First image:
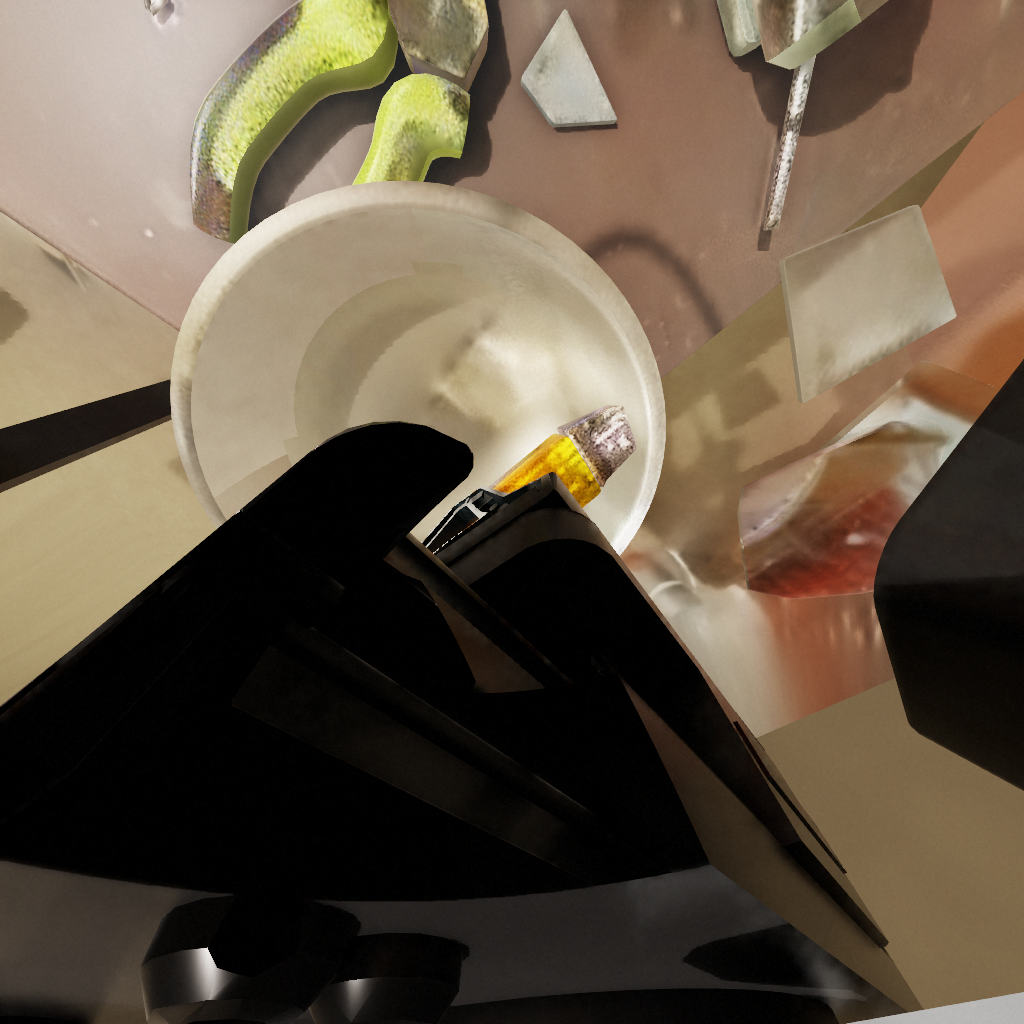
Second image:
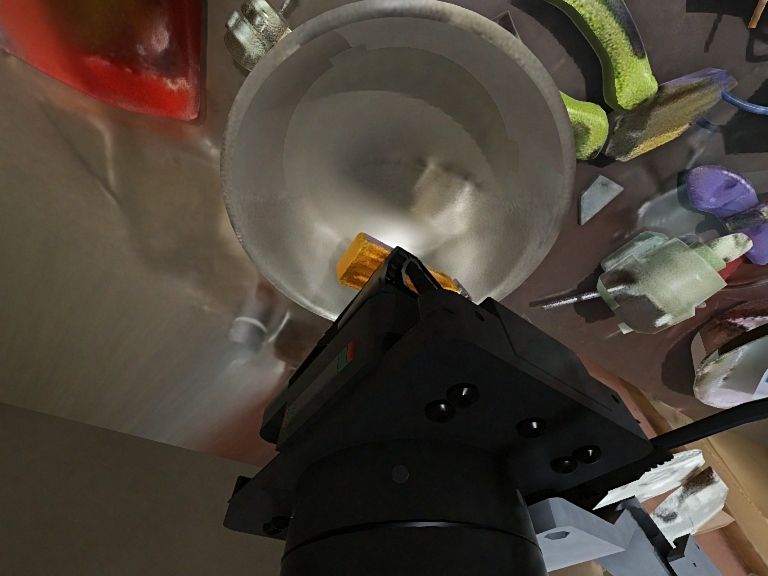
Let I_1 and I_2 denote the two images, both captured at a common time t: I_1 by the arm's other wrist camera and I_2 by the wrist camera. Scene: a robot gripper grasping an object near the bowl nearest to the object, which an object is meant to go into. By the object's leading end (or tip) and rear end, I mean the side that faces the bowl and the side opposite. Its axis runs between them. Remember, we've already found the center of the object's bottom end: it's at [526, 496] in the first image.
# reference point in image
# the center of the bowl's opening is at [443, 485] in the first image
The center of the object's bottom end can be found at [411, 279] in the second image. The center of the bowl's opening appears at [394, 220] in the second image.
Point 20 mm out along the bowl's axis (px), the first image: [439, 513]
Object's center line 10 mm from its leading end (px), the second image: [416, 291]
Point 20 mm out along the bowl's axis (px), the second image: [394, 241]
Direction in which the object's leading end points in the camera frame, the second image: [-0.23, -0.66, 0.72]
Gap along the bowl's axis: 12.4 mm
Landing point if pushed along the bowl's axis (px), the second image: [410, 265]
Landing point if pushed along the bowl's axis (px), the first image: [522, 481]
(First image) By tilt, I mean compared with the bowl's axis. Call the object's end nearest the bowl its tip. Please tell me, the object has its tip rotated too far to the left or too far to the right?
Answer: Too far to the left.
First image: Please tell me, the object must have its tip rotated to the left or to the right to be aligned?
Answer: To the right.
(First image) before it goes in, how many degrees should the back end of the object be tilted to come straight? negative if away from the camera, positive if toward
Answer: -13.8°
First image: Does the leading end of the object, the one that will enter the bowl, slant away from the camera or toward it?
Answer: away
